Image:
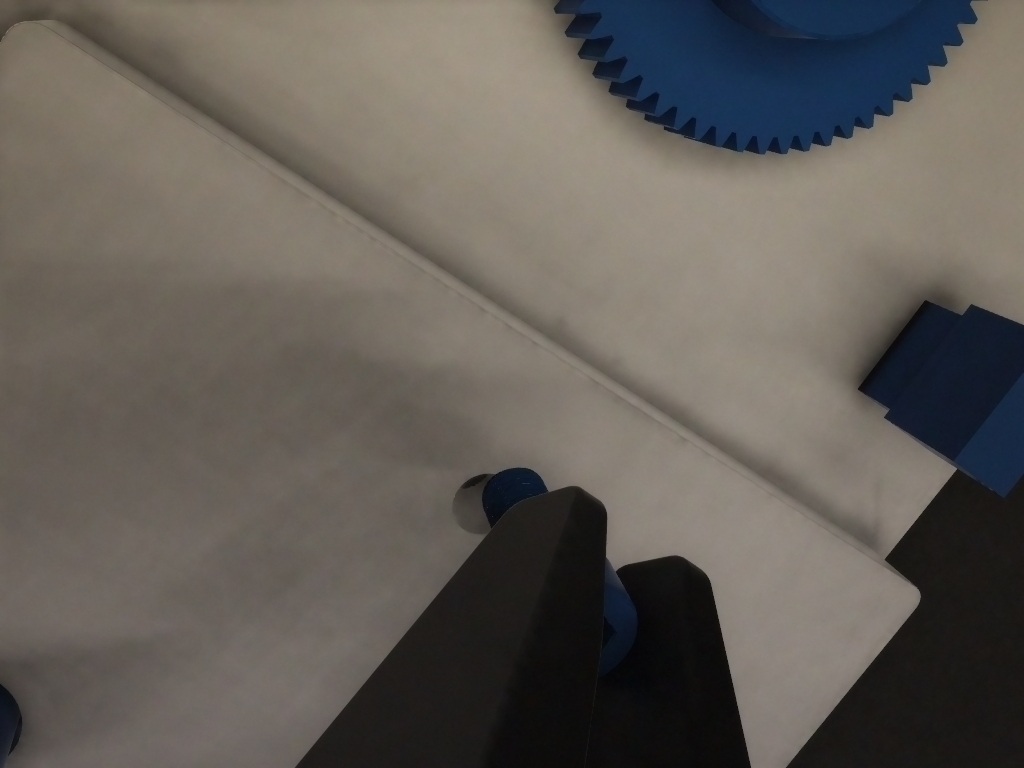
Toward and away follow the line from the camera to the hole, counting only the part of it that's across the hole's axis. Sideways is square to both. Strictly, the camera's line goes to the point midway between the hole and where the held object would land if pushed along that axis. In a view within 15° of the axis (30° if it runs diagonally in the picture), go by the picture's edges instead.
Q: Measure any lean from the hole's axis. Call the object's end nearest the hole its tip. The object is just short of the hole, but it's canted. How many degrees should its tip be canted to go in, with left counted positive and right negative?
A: +3°

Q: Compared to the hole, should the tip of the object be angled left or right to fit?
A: Left.

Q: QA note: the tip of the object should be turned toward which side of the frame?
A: Left

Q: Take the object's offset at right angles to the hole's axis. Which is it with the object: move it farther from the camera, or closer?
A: Move it farther from the camera, 4.9 mm.

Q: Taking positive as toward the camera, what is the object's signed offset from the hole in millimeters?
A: +4.9 mm

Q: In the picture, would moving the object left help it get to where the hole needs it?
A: Yes
